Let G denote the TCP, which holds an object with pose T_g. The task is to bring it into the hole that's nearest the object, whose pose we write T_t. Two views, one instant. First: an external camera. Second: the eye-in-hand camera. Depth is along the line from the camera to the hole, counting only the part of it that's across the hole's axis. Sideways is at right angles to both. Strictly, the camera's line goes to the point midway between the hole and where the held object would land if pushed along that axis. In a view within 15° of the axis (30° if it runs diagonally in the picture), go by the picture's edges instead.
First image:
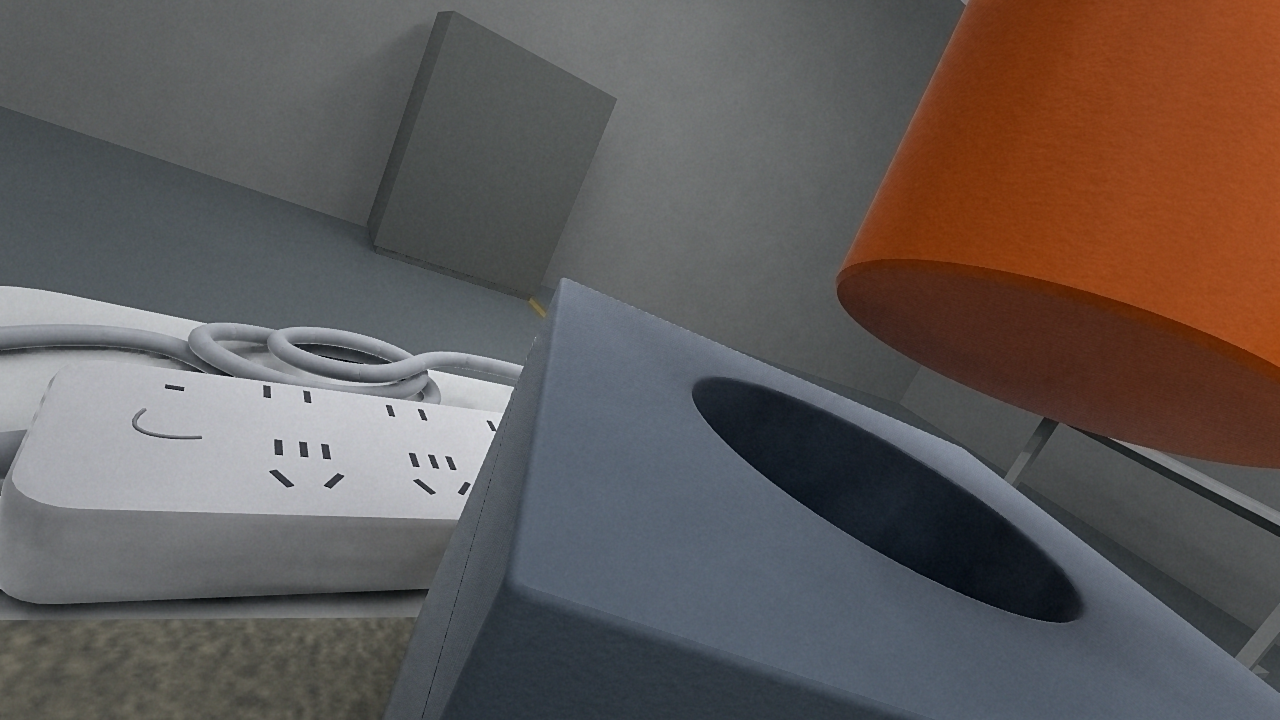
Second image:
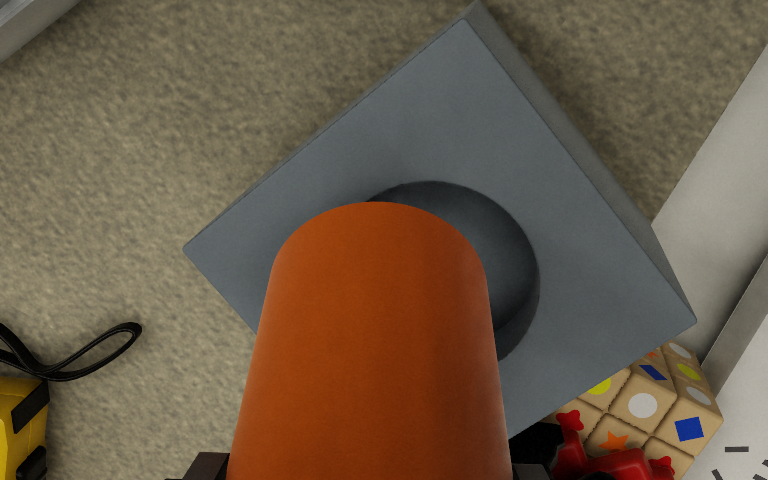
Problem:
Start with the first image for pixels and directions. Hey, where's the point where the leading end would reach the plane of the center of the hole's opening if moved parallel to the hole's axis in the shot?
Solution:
(940, 529)

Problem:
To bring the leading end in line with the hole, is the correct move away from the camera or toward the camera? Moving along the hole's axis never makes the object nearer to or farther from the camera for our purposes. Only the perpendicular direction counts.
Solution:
Away

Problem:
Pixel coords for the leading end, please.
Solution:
(1041, 370)

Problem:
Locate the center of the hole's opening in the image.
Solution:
(872, 474)

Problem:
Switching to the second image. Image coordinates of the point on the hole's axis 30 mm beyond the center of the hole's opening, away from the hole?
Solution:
(418, 336)

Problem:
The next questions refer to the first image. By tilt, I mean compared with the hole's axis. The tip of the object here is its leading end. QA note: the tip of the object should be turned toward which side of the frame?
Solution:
Left

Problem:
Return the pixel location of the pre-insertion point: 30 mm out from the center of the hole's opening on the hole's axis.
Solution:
(995, 267)

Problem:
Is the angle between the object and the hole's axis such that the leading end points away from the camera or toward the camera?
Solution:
Toward

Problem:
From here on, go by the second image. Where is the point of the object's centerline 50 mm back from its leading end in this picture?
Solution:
(370, 465)

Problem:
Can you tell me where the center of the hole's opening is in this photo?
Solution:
(431, 284)

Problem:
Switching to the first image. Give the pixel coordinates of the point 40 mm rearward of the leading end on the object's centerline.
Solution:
(1189, 50)

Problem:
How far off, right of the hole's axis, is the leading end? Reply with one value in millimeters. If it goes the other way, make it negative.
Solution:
9.8

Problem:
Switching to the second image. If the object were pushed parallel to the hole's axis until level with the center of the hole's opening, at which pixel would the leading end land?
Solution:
(390, 260)

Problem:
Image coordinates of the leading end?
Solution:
(378, 293)

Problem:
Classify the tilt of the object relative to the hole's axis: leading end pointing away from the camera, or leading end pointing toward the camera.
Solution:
Toward

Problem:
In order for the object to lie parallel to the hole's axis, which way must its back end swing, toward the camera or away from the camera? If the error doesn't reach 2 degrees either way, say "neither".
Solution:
Toward
